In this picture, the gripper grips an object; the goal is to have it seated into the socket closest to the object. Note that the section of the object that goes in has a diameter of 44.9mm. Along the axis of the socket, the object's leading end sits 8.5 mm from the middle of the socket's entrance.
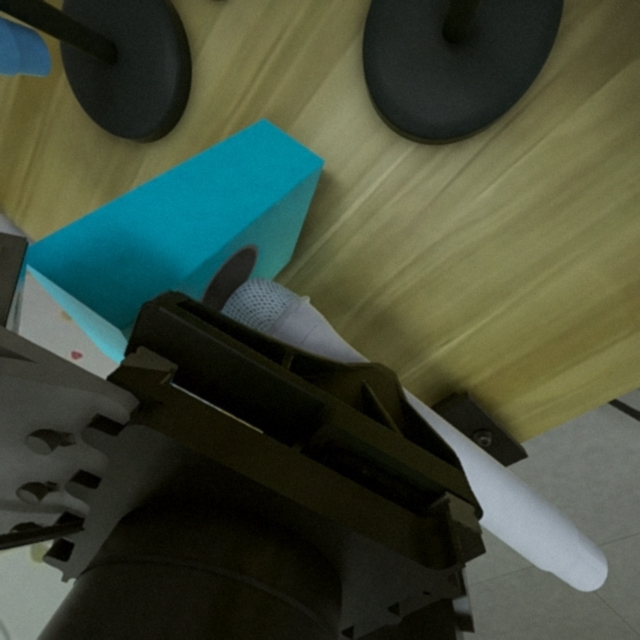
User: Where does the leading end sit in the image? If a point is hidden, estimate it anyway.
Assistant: [237, 299]

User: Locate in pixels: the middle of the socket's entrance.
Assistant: [230, 283]

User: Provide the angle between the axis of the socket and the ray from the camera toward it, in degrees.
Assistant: 71.7

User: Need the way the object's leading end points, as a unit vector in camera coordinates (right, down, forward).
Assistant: [-0.80, -0.60, 0.08]

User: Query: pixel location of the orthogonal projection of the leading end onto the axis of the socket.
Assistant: [242, 291]

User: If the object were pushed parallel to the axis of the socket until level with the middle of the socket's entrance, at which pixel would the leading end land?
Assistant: [225, 290]

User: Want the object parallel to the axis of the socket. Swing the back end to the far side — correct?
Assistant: Yes

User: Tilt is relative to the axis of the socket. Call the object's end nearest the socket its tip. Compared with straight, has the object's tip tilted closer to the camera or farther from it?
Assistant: Farther from the camera.

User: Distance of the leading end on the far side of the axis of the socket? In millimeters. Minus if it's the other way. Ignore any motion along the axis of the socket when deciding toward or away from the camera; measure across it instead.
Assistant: 2

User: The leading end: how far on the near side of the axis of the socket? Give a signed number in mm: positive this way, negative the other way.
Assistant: -2

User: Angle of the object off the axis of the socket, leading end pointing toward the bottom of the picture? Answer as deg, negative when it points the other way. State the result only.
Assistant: -2.2

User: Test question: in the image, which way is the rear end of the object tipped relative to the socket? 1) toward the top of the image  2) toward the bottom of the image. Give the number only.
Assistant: 2
